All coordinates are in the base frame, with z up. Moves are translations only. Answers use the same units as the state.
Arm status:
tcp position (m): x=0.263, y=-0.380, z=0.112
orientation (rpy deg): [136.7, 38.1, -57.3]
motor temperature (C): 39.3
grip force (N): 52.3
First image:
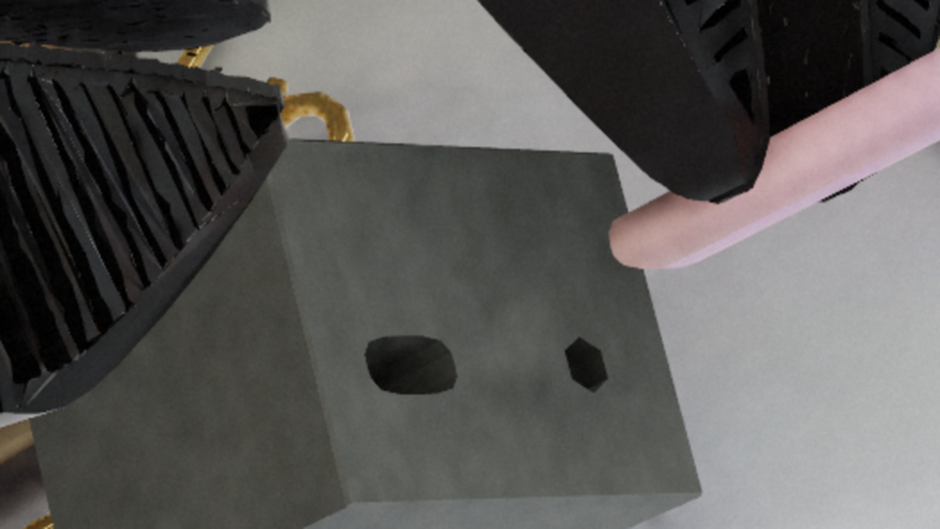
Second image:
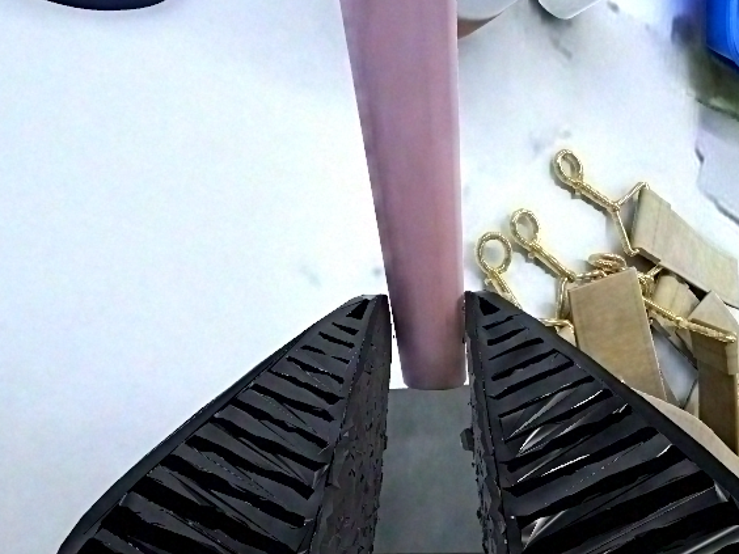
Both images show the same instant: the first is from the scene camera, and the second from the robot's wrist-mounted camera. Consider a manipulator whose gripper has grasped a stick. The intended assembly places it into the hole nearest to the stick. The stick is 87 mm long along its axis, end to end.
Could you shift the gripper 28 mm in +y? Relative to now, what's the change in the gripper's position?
x=0.000, y=0.028, z=0.000
